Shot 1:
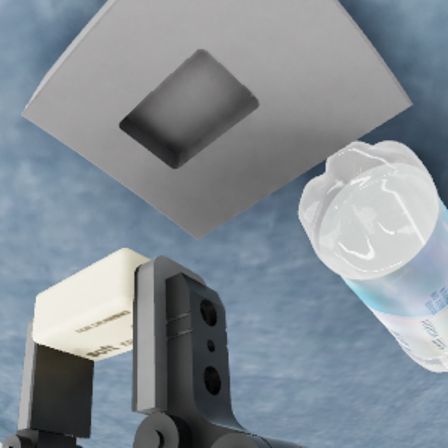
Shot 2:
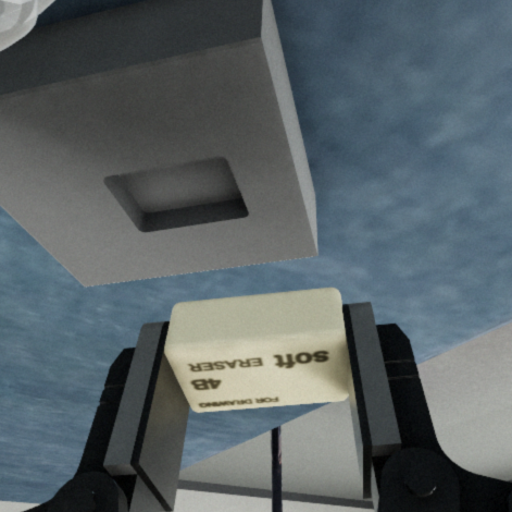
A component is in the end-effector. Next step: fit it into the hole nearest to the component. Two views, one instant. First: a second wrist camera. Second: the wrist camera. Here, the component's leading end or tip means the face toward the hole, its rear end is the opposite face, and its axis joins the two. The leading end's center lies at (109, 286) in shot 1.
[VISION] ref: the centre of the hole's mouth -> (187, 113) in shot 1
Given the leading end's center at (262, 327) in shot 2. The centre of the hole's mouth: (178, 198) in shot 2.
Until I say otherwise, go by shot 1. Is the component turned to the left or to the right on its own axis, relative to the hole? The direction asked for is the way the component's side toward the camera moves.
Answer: Right
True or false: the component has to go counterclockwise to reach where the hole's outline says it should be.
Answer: True.
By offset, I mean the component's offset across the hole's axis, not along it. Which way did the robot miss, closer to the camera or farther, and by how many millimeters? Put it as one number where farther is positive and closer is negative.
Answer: +27.7 mm
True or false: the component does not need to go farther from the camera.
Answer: True
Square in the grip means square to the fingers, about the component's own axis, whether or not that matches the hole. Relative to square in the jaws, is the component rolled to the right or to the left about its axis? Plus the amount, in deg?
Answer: 0°
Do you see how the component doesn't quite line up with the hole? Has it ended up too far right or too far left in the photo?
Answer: It's ended up too far left.
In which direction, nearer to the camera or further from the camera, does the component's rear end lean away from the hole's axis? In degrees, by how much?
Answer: 10° further
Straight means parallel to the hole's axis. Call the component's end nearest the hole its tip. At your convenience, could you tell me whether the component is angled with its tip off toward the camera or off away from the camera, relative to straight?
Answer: Toward
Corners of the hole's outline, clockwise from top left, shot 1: (115, 125), (201, 46), (262, 104), (175, 171)
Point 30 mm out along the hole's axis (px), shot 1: (182, 167)
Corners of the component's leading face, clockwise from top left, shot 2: (172, 299), (339, 282), (343, 352), (199, 365)
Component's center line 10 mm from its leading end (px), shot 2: (262, 358)
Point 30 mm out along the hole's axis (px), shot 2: (167, 271)
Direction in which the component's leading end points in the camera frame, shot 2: [-0.01, -0.71, 0.70]
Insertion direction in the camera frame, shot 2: [0.00, -0.85, 0.52]
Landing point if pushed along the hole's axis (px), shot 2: (267, 175)
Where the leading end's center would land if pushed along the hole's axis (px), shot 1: (134, 170)
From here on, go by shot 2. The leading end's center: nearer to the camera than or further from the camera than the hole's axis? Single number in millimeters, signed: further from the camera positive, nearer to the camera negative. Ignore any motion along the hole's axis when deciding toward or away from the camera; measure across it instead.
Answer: -15.3
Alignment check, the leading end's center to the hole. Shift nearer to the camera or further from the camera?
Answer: Further
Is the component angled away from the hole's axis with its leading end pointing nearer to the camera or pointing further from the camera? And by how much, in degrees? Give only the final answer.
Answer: 13° further
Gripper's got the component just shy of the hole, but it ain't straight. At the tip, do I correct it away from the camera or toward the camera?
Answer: Toward
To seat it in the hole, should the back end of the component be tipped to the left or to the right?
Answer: right
